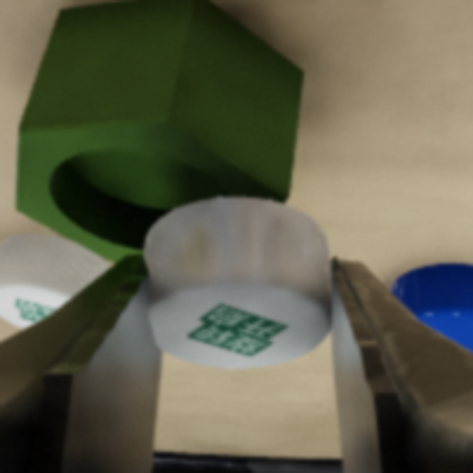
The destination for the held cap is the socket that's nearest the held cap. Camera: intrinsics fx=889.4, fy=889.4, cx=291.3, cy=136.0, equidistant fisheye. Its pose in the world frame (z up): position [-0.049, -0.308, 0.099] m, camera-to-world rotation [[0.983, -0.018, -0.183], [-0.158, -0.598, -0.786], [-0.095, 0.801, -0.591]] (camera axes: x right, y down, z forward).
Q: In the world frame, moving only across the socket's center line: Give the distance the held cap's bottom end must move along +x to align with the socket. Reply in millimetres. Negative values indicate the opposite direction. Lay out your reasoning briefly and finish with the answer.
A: Move right ≈ -16.5 mm, along [0.94, -0.34, 0.00]
Move to the far side ≈ -2.0 mm, along [-0.34, -0.94, 0.00]
x: -16.5 × 0.94 + -2.0 × -0.34 = -14.8 mm
=> -14.8
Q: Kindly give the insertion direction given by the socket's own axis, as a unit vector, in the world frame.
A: [0.00, 0.00, -1.00]
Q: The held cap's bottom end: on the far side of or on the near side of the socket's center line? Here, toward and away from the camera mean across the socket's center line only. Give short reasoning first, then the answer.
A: Leading end at (236, 248), socket at (142, 205)
Gap along the axis ≈ 3.6 mm
Pushed straight in, it lands at (239, 230)
Its miss has a component of 6.1 px to the far side
Scale that way ≈ 3.04 px/mm
Offset = 6.1 / 3.04 = 2.0 mm
=> far side
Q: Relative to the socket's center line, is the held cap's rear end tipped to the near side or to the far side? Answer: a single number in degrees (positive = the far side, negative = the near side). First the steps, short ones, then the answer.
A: Leading end at (236, 248)
10 mm back along its center line: (236, 302)
If it were straight, that would be at (228, 303)
The difference has a component of 2.2 px to the near side
At about 2.7 px/mm, that's 2.2 / 2.7 = 0.8 mm
Its rear end leans asin(0.8 / 10) = 5° that way, so its leading end points to the far side
=> -5
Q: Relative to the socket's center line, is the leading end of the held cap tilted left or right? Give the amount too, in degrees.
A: 7 degrees left
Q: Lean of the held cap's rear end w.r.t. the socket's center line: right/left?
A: right
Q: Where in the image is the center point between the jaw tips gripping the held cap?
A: (236, 249)
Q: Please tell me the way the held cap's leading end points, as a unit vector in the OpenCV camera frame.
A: [-0.03, -0.77, 0.64]
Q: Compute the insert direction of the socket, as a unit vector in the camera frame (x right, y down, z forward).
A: [0.10, -0.80, 0.59]
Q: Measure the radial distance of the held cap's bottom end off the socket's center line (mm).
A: 16.6
